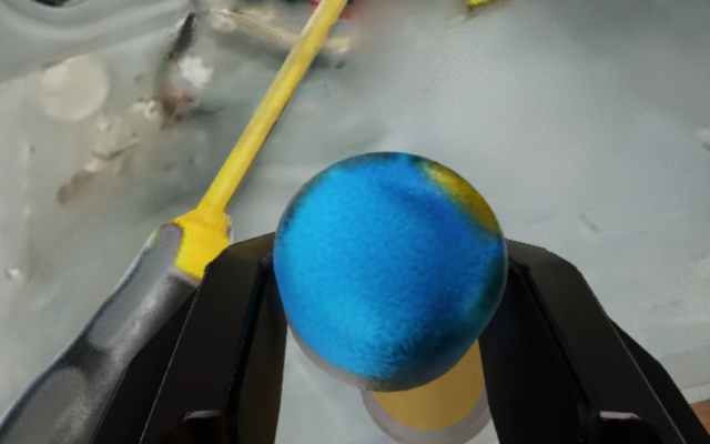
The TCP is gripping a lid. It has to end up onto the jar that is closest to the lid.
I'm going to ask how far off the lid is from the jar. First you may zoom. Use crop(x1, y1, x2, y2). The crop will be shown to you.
crop(160, 104, 500, 444)
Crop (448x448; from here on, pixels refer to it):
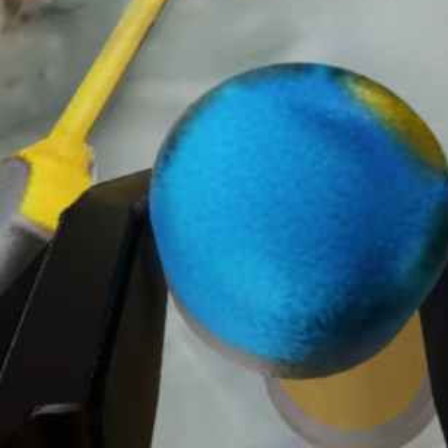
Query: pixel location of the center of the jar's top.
(349, 346)
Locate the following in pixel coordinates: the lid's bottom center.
(293, 247)
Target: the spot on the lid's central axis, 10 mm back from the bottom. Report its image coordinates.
(299, 215)
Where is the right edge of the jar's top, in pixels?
(443, 345)
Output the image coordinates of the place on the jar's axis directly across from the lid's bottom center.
(341, 330)
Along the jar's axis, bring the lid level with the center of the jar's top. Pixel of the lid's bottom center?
(309, 276)
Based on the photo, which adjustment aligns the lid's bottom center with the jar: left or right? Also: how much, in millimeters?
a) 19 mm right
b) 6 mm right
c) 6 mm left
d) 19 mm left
b
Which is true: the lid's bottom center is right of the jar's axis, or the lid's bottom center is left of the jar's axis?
left
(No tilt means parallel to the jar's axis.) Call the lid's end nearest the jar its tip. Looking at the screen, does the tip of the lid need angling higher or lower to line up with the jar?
Higher
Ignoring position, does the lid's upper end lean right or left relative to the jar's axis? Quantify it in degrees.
11 degrees right
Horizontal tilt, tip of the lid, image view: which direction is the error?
Left
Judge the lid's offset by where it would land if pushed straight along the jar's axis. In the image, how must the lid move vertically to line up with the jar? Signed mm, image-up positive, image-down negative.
-10 mm
